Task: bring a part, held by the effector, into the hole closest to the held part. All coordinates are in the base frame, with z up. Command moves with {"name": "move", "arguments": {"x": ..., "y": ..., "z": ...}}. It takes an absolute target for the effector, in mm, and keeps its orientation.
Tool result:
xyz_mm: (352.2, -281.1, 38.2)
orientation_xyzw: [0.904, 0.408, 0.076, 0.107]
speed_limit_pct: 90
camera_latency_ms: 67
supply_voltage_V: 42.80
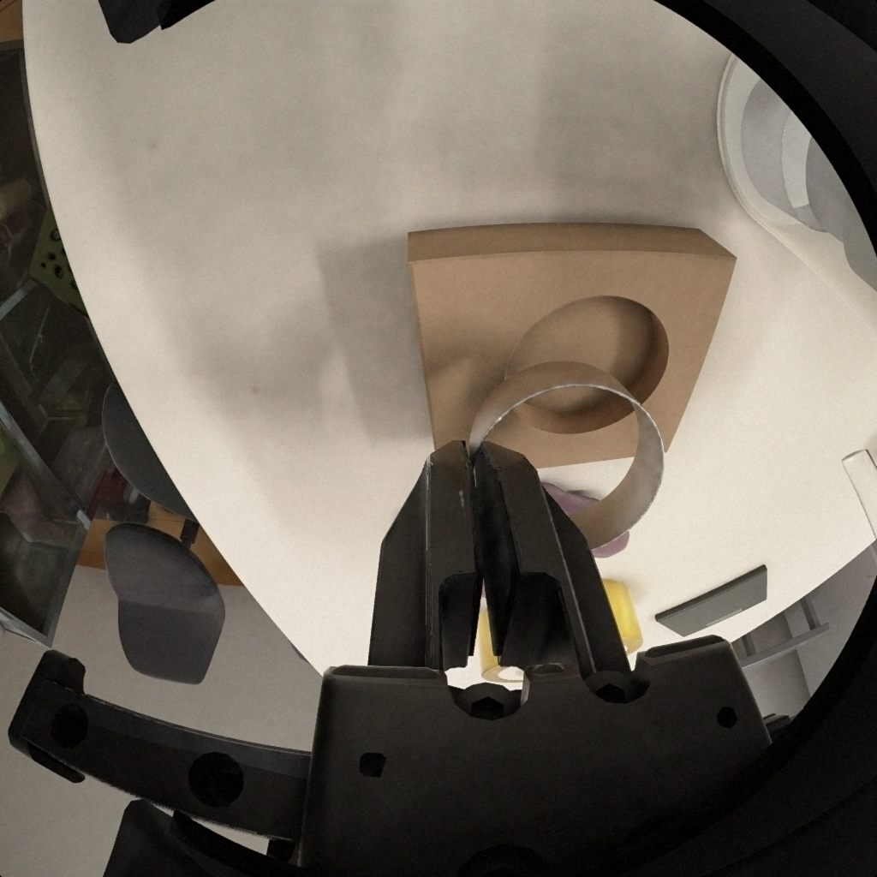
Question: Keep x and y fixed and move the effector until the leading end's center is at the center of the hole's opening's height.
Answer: {"name": "move", "arguments": {"x": 352.2, "y": -281.1, "z": 20.9}}
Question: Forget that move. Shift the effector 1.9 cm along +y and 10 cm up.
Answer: {"name": "move", "arguments": {"x": 352.2, "y": -262.1, "z": 138.2}}
